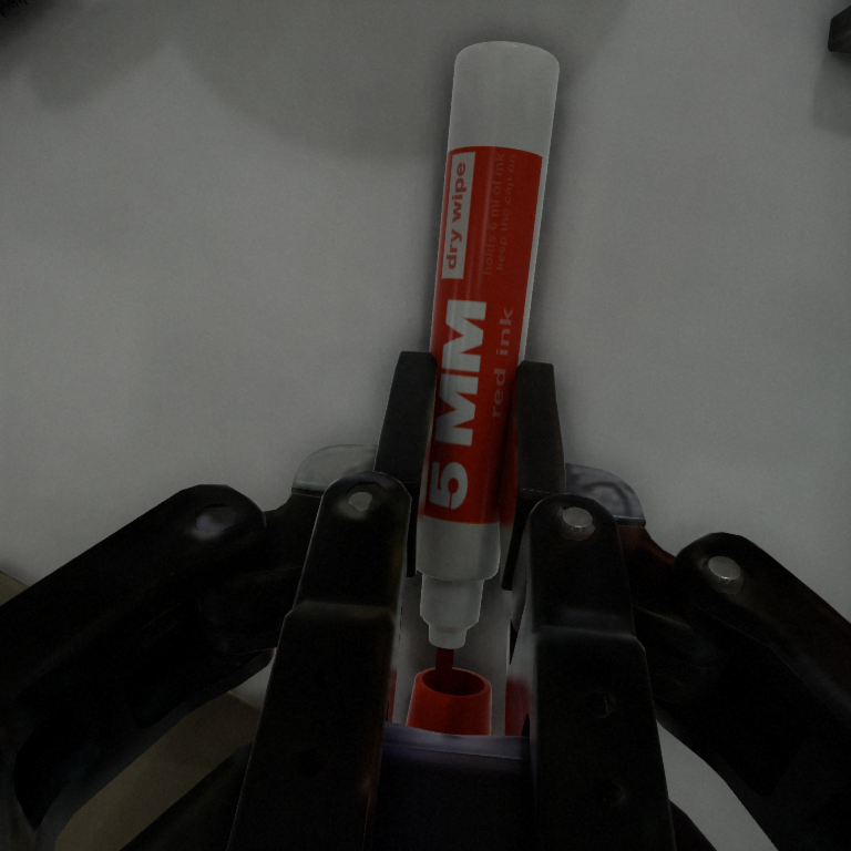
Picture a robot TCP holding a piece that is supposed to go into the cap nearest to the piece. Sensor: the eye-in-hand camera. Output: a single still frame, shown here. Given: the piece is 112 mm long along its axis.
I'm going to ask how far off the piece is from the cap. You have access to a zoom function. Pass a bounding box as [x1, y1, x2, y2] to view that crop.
[290, 510, 520, 740]
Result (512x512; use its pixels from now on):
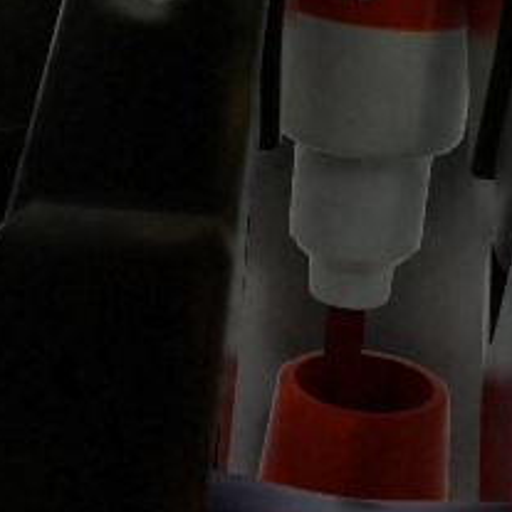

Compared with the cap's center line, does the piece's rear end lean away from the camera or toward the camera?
toward

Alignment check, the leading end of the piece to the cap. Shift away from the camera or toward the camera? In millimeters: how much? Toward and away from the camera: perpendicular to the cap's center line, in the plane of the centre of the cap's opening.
2 mm away
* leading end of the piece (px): (341, 361)
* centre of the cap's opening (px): (363, 382)
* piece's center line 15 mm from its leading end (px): (359, 191)
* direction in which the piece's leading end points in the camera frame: [-0.10, 0.99, 0.11]
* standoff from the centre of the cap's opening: 2 mm
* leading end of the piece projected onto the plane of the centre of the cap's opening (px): (338, 386)
